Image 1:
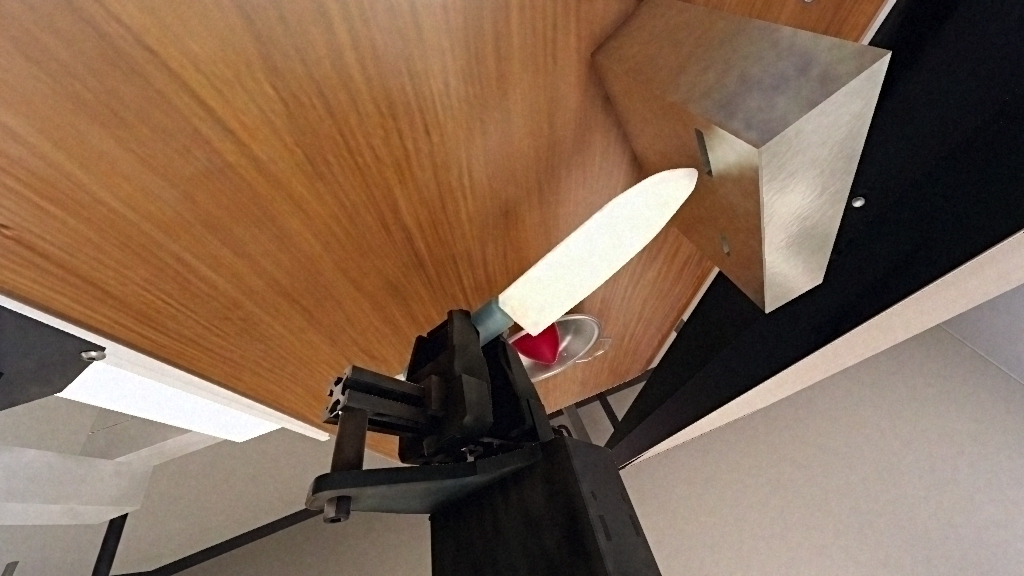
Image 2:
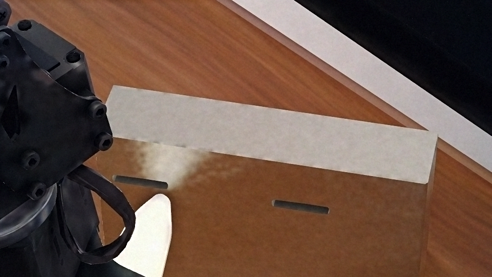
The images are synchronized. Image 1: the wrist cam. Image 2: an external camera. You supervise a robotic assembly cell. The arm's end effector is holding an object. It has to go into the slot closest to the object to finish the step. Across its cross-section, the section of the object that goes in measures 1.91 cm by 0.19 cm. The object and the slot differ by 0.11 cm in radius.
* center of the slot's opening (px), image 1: (704, 154)
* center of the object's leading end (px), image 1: (697, 171)
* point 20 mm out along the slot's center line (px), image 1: (646, 199)
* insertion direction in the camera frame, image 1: [0.74, -0.59, -0.31]
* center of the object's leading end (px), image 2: (160, 194)
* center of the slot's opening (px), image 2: (140, 181)
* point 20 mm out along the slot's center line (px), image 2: (125, 220)
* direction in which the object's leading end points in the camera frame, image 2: [0.23, -0.67, 0.71]
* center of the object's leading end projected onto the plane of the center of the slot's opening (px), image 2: (162, 190)
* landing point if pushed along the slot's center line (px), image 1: (702, 167)
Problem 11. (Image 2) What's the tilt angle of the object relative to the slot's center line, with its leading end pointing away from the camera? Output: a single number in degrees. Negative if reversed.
0
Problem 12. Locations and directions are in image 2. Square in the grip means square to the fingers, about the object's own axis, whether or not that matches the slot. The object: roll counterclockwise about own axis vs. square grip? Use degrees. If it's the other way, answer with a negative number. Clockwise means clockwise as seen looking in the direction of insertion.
14
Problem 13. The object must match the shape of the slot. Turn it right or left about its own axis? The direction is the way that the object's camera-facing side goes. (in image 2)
right
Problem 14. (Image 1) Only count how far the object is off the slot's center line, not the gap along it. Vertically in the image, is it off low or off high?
Low
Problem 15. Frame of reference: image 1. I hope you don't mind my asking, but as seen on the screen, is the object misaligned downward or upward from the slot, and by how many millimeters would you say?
Downward, 2.7 mm
